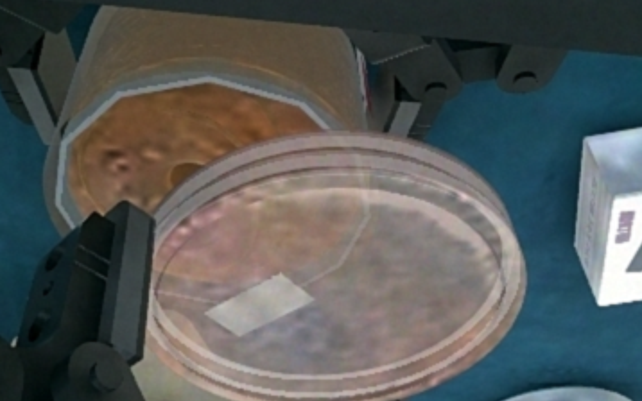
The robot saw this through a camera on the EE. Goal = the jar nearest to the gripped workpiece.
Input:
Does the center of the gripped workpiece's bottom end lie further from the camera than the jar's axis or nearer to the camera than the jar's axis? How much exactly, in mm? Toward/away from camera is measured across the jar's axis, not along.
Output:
Further, 0.2 mm
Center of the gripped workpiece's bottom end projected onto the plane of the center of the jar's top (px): (323, 214)
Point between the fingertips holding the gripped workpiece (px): (256, 306)
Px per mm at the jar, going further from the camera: 2.8
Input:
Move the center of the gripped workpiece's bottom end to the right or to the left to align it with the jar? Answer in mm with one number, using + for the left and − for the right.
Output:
27.6
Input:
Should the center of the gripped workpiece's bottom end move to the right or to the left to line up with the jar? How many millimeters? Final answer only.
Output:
Left, 27.6 mm
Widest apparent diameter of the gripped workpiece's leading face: 376 px
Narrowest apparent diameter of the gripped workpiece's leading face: 244 px
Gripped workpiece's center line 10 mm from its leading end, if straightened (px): (328, 311)
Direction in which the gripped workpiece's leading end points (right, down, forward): [-0.05, -0.73, 0.68]
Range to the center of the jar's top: 16.8 cm
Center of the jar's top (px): (215, 210)
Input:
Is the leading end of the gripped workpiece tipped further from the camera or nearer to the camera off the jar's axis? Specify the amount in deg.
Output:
Further, 1°
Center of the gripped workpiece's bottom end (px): (326, 277)
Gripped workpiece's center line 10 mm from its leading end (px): (329, 311)
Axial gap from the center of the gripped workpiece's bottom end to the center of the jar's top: 20.7 mm
